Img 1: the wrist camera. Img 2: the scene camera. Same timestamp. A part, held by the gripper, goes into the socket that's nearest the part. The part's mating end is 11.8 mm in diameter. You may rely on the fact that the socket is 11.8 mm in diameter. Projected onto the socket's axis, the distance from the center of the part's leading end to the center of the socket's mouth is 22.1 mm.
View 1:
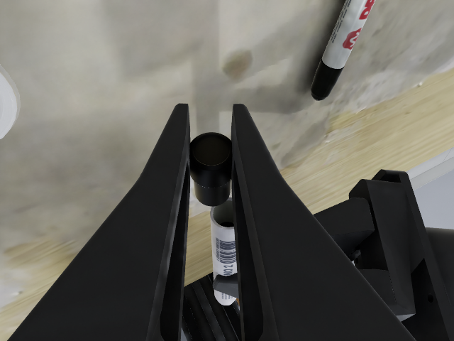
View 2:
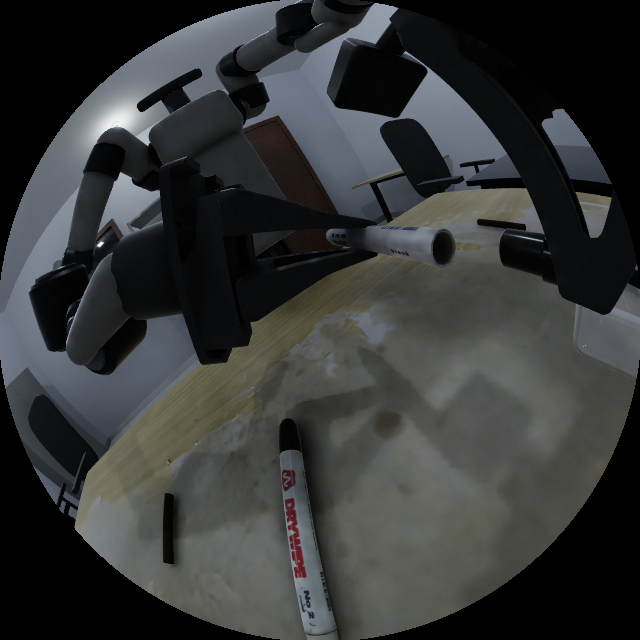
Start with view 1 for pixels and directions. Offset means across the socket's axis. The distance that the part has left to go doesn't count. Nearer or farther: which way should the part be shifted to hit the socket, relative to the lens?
Farther

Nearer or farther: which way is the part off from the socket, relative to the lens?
Nearer

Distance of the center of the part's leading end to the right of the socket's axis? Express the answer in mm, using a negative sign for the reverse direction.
-5.6

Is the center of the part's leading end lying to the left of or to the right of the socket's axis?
left

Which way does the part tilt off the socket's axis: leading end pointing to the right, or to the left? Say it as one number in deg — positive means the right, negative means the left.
0

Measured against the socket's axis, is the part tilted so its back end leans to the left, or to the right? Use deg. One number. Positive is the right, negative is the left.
0
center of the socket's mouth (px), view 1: [228, 212]
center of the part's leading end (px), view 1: [212, 191]
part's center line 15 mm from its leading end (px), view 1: [211, 166]
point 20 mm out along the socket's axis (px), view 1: [229, 185]
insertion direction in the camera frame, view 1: [-0.01, 0.56, 0.83]
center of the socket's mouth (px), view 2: [444, 248]
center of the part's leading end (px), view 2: [506, 247]
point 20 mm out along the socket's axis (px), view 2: [492, 258]
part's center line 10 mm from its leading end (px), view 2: [535, 253]
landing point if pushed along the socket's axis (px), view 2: [454, 238]
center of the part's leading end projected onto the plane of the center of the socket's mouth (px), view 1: [213, 221]

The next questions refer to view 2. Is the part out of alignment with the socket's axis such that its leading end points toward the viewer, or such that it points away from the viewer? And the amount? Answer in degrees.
0°
